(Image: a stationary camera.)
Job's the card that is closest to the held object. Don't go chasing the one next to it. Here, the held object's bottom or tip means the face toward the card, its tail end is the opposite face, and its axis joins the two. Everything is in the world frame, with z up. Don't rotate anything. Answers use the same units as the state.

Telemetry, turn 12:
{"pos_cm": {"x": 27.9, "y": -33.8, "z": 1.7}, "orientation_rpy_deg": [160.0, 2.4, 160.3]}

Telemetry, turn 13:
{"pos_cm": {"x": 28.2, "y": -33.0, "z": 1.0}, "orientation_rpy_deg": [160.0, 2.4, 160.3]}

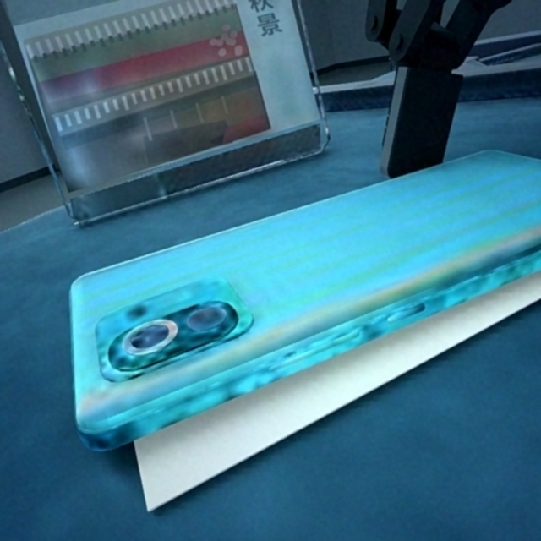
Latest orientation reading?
[160.0, 2.4, 160.3]

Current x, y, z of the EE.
{"x": 28.2, "y": -33.0, "z": 1.0}

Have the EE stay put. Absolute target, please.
{"x": 28.2, "y": -33.0, "z": 1.0}
